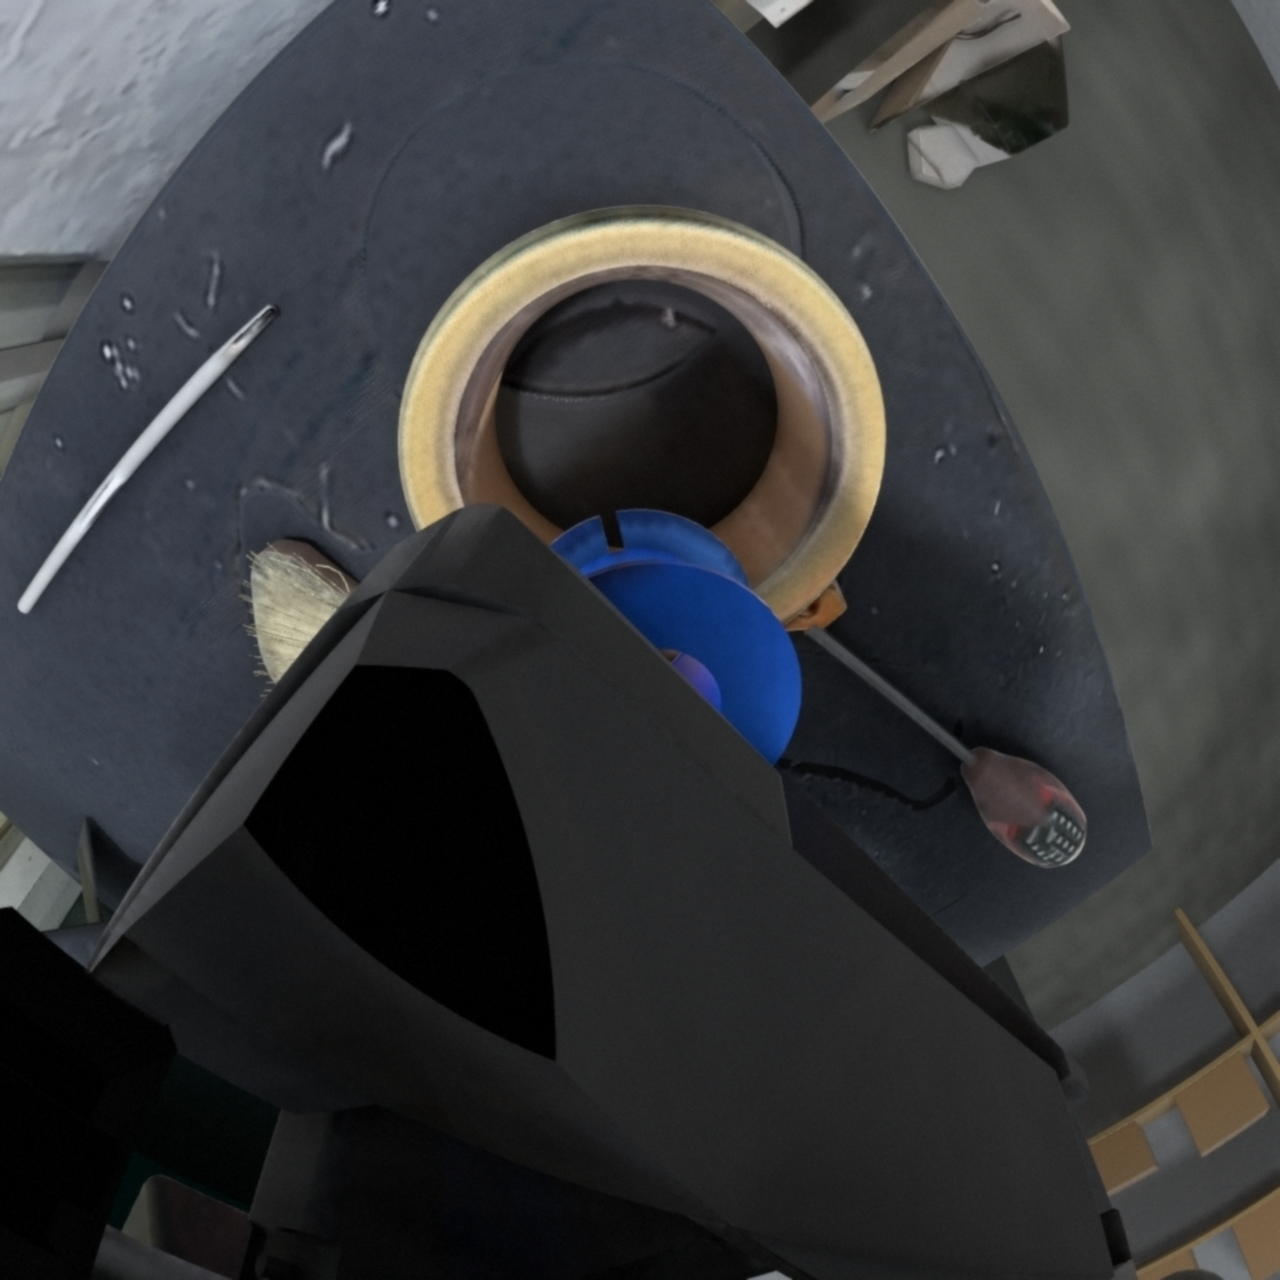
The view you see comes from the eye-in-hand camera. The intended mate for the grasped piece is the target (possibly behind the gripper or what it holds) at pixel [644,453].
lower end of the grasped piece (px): [635, 626]
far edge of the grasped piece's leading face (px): [648, 728]
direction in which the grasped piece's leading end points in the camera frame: [-0.08, -0.42, 0.90]
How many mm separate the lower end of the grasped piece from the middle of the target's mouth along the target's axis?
Hard to tell when looking along the axis: about 1 to 16 mm. A side view would help.
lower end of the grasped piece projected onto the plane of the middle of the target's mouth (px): [634, 602]
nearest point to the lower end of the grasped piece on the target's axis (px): [647, 466]
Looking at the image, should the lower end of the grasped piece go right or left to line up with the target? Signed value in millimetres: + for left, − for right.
-5.7
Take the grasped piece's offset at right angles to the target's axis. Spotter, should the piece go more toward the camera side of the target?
Yes
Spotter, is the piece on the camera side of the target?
No
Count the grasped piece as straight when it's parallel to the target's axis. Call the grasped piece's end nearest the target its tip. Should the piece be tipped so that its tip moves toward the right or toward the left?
Its tip should move toward the right.
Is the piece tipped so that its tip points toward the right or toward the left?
Its tip points toward the left.
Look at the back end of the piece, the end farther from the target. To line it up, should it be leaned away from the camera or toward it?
Away
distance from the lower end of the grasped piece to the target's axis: 34.1 mm
